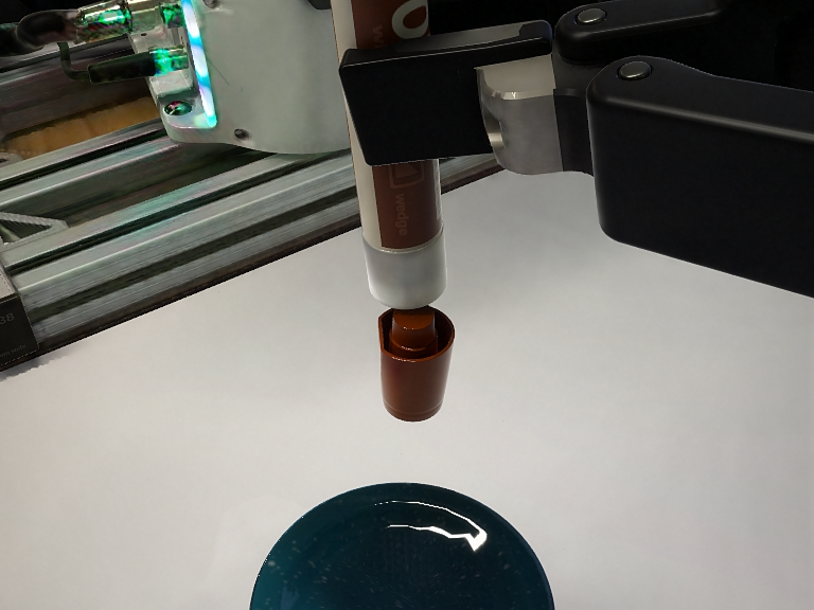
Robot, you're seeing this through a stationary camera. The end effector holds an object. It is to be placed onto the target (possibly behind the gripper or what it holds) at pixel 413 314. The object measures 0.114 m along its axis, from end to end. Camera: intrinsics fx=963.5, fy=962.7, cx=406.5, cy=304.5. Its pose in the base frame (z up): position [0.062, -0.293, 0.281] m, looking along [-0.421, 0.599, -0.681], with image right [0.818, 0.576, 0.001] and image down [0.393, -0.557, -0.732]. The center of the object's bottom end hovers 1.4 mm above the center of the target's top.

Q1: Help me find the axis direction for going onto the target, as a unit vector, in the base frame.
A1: [0.00, 0.00, -1.00]
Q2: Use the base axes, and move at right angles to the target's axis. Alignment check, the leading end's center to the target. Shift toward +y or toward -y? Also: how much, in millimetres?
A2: -y, 6.6 mm
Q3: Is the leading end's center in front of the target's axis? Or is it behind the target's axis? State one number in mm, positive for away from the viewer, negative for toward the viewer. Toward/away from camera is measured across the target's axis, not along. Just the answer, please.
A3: 9.0
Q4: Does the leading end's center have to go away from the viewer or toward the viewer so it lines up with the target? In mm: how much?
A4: toward, 9.0 mm
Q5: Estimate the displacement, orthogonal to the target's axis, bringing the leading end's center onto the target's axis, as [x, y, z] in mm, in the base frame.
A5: [6.2, -6.6, 0.0]
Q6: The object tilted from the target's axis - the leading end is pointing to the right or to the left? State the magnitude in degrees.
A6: right, 5°
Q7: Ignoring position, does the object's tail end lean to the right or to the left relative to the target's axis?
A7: left
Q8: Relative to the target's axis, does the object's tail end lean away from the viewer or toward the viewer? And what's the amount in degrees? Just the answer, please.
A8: 0°
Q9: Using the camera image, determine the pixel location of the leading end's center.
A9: (408, 283)
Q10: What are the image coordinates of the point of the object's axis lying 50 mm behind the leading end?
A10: (388, 89)
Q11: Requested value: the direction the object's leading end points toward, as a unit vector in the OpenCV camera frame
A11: [0.08, 0.73, 0.68]
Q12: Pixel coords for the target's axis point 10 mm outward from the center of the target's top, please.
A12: (414, 281)
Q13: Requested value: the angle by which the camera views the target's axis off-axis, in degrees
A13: 46°
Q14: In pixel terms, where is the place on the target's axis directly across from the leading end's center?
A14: (413, 310)
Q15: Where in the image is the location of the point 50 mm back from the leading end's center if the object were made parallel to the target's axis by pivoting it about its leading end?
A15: (408, 88)
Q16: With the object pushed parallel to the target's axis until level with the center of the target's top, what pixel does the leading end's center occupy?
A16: (408, 287)
